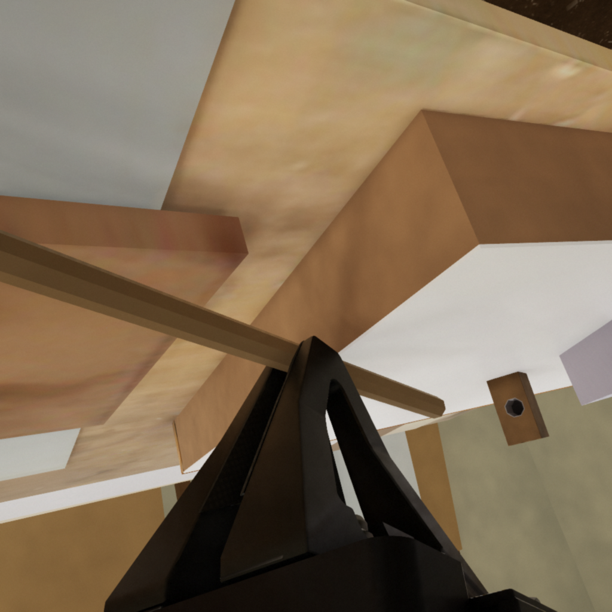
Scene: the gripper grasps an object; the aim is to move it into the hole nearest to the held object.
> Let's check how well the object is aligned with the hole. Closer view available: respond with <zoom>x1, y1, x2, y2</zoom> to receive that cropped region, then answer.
<zoom>400, 330, 560, 490</zoom>
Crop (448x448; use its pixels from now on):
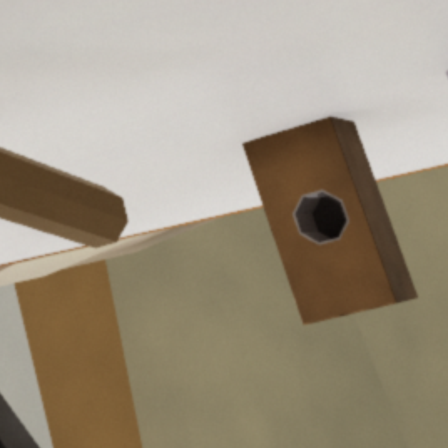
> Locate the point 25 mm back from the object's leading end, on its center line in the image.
(16, 188)
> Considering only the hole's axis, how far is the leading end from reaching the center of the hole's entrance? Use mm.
Hard to tell from nearly end-on: probably 97 to 133 mm. A side view would settle it.
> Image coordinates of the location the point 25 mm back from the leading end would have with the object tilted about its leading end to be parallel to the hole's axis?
(34, 218)
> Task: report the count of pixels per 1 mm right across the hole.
4.8
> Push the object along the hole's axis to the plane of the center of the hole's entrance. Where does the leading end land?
(305, 215)
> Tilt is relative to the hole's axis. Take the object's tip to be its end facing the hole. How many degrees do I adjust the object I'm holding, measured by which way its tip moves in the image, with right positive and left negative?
-6°
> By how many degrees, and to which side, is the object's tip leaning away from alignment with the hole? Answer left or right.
6 degrees, right
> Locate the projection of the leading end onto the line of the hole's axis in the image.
(120, 220)
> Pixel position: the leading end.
(99, 217)
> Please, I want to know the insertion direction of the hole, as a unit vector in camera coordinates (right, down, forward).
[0.55, 0.15, 0.82]
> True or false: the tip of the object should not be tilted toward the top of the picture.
False
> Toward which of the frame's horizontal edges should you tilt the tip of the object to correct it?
Toward the top edge
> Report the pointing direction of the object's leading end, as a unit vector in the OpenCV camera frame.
[0.63, 0.30, 0.72]
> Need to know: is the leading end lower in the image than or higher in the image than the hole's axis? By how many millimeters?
higher, 0.4 mm
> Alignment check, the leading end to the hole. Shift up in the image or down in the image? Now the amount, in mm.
down, 0.4 mm
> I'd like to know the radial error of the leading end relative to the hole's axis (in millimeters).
3.2 mm
